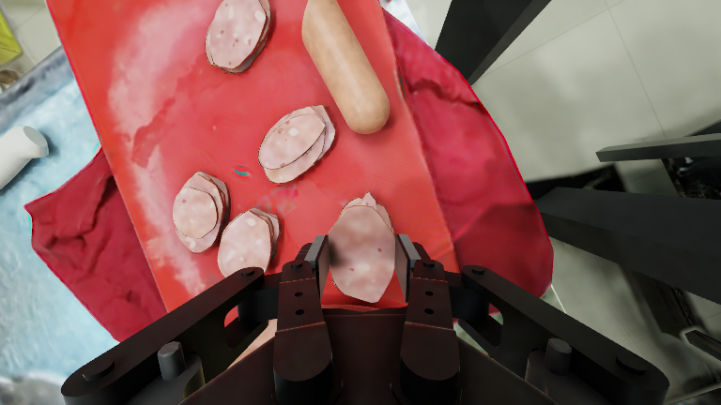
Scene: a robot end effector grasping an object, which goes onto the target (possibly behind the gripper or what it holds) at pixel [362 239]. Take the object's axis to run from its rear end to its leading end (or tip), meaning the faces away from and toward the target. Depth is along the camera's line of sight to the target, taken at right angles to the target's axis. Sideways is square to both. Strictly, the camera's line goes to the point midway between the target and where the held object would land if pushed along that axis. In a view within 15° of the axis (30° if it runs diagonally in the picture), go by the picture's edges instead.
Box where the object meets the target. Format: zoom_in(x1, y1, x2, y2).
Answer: zoom_in(250, 170, 430, 350)
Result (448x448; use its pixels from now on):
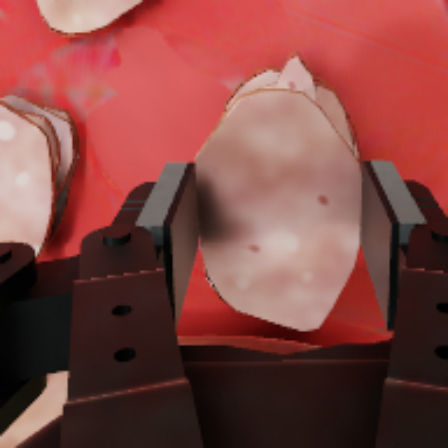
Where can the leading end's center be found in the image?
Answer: [277, 212]
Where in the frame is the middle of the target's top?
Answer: [279, 172]
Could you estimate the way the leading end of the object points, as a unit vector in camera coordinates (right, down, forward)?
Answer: [-0.01, -0.27, 0.96]
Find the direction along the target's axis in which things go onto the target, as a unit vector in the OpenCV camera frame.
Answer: [0.12, -0.11, 0.99]
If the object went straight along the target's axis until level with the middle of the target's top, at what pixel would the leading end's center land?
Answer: [292, 171]
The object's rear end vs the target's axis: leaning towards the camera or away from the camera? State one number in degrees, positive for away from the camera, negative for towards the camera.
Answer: 6
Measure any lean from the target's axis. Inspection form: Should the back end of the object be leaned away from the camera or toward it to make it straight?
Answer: The back end should be leaned 6° toward the camera.
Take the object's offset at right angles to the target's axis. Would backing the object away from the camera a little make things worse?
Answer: No
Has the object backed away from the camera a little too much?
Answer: No
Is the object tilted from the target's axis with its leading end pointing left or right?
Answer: Left
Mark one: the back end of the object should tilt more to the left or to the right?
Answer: left
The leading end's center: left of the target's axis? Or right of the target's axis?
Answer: Right
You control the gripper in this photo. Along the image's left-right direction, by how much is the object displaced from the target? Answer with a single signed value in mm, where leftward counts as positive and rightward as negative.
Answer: -3.6 mm
